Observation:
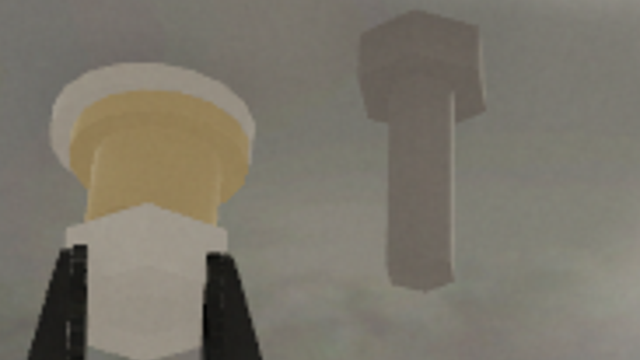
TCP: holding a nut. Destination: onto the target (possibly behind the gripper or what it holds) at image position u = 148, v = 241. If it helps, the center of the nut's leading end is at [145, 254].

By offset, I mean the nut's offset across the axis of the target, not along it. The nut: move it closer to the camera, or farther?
Farther
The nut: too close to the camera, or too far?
Too close
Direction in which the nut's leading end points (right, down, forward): [-0.01, -0.76, 0.65]
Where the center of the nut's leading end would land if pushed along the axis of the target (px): [151, 203]
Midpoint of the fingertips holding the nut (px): [146, 229]
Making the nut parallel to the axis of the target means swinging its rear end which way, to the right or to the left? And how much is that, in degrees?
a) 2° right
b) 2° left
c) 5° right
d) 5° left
d
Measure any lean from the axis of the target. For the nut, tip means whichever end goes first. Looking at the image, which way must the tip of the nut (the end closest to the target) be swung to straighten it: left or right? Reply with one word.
right
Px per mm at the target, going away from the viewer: 7.1
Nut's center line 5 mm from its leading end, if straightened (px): [138, 315]
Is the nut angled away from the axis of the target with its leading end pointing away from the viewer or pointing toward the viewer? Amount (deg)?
Away, 2°
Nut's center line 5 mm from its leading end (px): [145, 315]
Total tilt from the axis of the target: 5°
